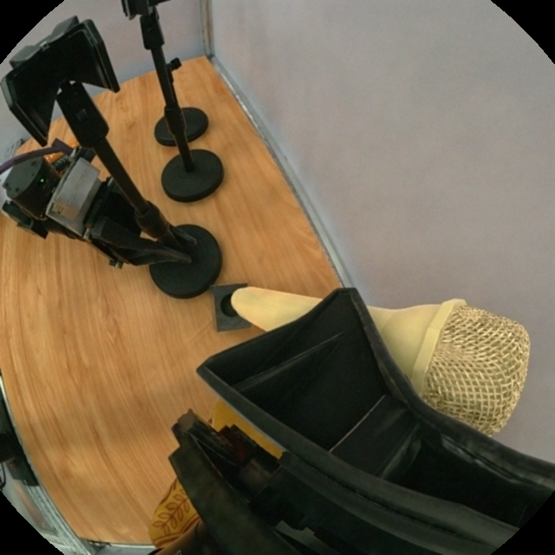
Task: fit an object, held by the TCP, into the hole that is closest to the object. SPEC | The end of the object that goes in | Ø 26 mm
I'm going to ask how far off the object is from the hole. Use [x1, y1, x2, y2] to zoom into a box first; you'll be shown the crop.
[200, 260, 300, 360]
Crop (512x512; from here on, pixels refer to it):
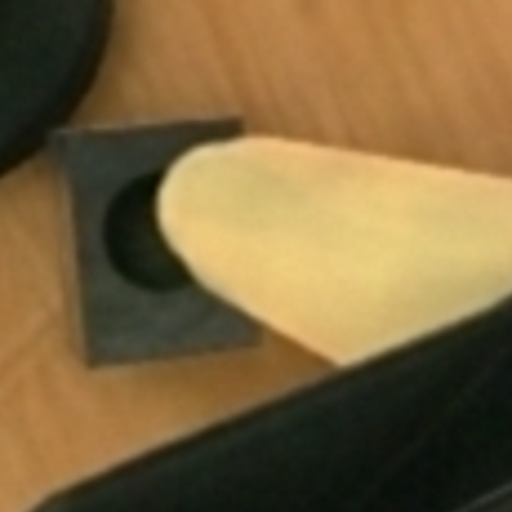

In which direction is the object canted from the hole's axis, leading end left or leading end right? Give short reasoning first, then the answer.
Leading end at [215, 205]
50 mm back along its center line: [323, 244]
If it were straight, that would be at [302, 222]
The difference has a component of 21.8 px right
At about 5.64 px/mm, that's 21.8 / 5.64 = 3.9 mm
Its back end leans asin(3.9 / 50) = 4° that way, so its leading end points left
So: left

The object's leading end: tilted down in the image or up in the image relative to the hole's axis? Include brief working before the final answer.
Leading end at [215, 205]
50 mm back along its center line: [323, 244]
If it were straight, that would be at [302, 222]
The difference has a component of 22.7 px down in the image
At about 6.01 px/mm, that's 22.7 / 6.01 = 3.8 mm
Its back end leans asin(3.8 / 50) = 4° that way, so its leading end points up in the image
So: up

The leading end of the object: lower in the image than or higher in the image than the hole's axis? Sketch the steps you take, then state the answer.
Leading end at [215, 205], hole at [162, 232]
Gap along the axis ≈ 32.3 mm
Pushed straight in, it lands at [175, 196]
Its miss has a component of 35.1 px up in the image
Scale that way ≈ 4.39 px/mm
Offset = 35.1 / 4.39 = 8.0 mm
So: higher

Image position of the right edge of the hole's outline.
[220, 230]

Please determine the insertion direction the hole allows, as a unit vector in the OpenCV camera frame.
[-0.42, 0.03, 0.91]

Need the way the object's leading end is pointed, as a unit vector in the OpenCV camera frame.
[-0.49, -0.05, 0.87]

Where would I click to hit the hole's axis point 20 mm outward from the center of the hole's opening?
[185, 239]
